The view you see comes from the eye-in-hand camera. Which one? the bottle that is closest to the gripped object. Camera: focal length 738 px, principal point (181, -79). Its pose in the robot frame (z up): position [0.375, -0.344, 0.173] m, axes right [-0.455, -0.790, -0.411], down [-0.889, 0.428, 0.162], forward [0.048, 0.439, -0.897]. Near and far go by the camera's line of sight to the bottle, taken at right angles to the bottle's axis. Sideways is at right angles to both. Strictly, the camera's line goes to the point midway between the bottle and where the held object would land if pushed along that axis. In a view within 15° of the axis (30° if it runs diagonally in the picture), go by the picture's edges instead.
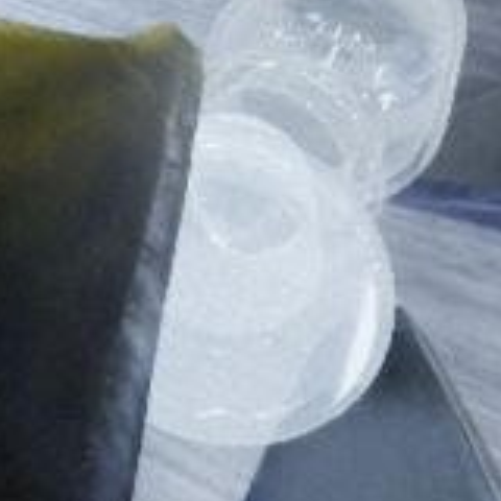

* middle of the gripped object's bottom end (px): (234, 185)
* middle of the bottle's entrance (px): (264, 169)
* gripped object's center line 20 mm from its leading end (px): (212, 283)
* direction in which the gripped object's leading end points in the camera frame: [0.19, -0.20, 0.96]
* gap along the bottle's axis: 6.4 mm
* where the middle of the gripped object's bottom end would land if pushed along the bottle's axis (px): (250, 164)
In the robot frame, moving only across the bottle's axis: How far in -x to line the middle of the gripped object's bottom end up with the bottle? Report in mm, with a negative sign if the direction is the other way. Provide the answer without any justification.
1.3
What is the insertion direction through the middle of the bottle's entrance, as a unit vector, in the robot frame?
[0.00, 0.00, -1.00]
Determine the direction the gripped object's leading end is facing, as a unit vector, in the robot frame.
[0.14, 0.19, -0.97]
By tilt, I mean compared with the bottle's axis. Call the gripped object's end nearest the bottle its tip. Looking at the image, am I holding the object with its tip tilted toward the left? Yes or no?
Yes
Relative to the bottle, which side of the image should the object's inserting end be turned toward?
Right
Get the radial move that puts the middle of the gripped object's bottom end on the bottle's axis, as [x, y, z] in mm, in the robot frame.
[-1.3, -1.7, 0.0]
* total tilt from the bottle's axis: 13 deg
